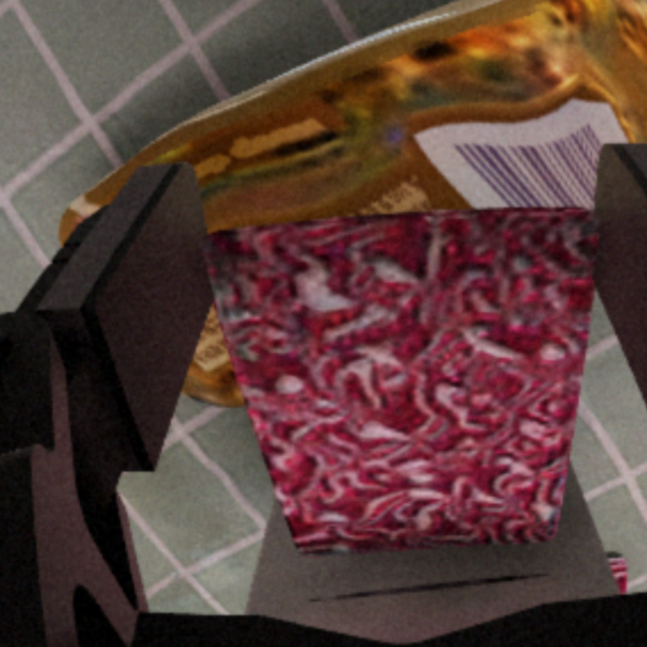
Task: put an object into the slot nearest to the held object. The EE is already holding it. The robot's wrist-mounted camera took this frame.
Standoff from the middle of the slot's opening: 11.3 mm
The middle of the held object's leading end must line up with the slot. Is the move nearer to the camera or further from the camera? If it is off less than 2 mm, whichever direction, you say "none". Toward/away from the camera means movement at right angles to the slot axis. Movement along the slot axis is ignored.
none
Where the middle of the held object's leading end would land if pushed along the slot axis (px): (433, 586)
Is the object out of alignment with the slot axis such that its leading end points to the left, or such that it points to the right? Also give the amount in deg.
Left, 2°
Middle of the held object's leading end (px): (427, 549)
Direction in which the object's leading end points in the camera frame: [0.03, 0.75, 0.66]
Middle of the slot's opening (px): (432, 587)
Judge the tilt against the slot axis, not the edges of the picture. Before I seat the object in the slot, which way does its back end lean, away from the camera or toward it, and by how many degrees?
Toward the camera, by 21 degrees.
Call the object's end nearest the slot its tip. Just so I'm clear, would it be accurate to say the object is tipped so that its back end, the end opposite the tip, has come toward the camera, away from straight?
Yes
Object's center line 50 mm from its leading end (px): (413, 398)
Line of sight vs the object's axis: 30°
